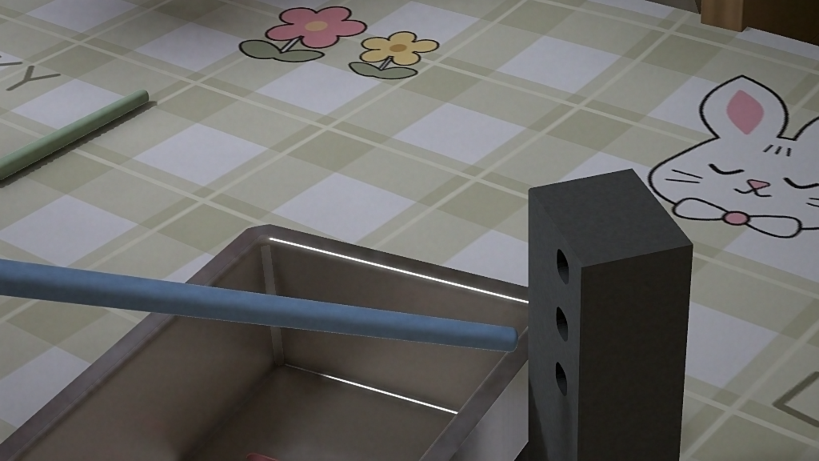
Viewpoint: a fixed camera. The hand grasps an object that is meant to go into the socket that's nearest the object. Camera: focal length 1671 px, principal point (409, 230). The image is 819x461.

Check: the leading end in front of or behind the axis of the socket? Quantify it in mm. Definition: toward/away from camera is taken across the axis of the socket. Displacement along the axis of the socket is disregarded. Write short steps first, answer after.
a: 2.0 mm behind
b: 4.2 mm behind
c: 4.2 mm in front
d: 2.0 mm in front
Leading end at (516, 340), socket at (562, 324)
Gap along the axis ≈ 10.1 mm
Pushed straight in, it lands at (560, 331)
Its miss has a component of 2.7 px away from the viewer
Scale that way ≈ 1.35 px/mm
Offset = 2.7 / 1.35 = 2.0 mm
=> a

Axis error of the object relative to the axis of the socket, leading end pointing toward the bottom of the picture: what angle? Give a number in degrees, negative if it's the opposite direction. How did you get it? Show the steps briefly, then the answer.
Leading end at (516, 340)
50 mm back along its center line: (287, 312)
If it were straight, that would be at (291, 389)
The difference has a component of 75.7 px toward the top of the picture
At about 4.77 px/mm, that's 75.7 / 4.77 = 15.9 mm
Its tail end leans asin(15.9 / 50) = 19° that way, so its leading end points toward the bottom of the picture
=> 19

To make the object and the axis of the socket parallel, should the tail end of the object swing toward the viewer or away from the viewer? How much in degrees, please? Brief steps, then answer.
If it were straight, the object would be seen about 75° from end-on
It's seen about 76° from end-on
Its tail end leans 76 - 75 = 1° away from the viewer, so its leading end points toward the viewer
=> toward, 1 deg

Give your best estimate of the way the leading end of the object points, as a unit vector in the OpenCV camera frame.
[0.98, 0.13, 0.18]

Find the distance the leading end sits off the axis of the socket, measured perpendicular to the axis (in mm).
2.5 mm
